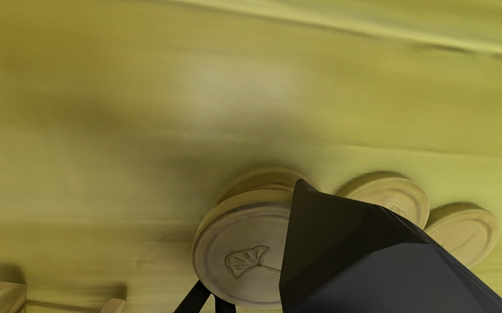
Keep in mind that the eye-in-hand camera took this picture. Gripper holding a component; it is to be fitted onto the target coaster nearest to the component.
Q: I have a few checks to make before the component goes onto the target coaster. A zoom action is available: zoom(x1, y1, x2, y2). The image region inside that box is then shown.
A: zoom(150, 73, 390, 313)
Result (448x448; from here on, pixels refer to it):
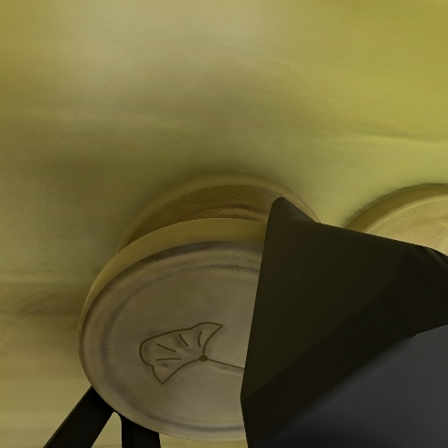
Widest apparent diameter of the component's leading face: 264 px
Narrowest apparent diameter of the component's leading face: 197 px
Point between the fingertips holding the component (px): (203,296)

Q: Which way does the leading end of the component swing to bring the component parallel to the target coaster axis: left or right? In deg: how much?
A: 6° left

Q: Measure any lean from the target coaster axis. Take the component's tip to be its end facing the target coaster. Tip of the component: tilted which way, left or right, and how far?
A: 6° to the right
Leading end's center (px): (216,328)
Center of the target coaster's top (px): (225,280)
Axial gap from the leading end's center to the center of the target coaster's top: 20.0 mm
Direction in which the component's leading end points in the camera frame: [0.01, -0.37, 0.93]
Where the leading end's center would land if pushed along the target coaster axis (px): (206,282)
